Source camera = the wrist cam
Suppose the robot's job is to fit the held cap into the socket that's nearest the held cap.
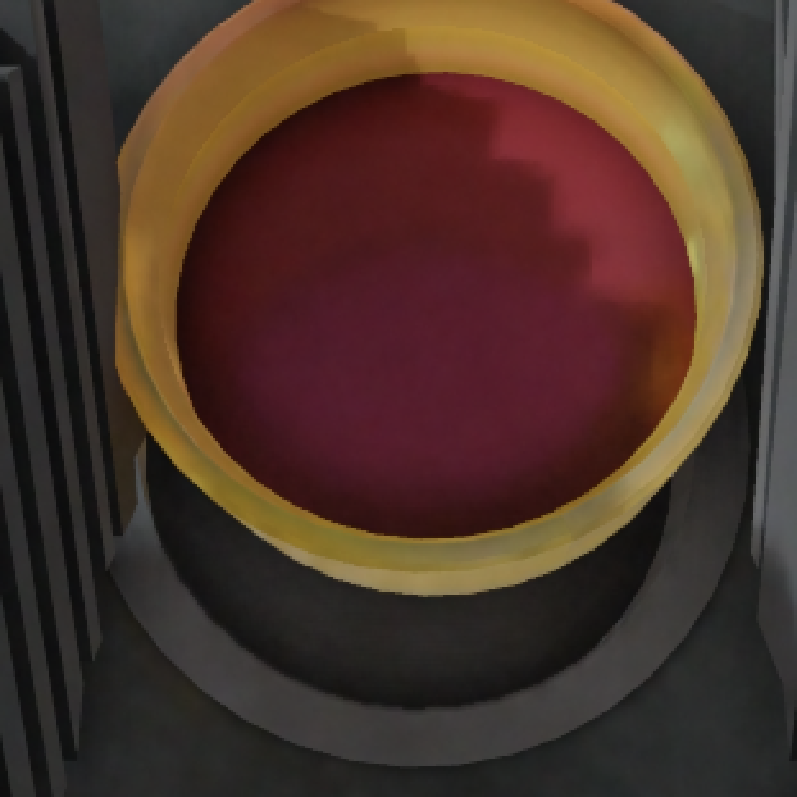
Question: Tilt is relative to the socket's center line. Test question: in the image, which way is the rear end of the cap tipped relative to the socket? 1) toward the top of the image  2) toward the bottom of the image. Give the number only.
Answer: 1
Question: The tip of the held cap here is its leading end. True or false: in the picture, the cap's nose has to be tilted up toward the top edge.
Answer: True
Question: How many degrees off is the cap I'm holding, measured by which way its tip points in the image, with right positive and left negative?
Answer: 6.0°
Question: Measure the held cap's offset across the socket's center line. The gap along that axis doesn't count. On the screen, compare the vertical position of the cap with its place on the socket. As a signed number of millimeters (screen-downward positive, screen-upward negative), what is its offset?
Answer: -2.2 mm
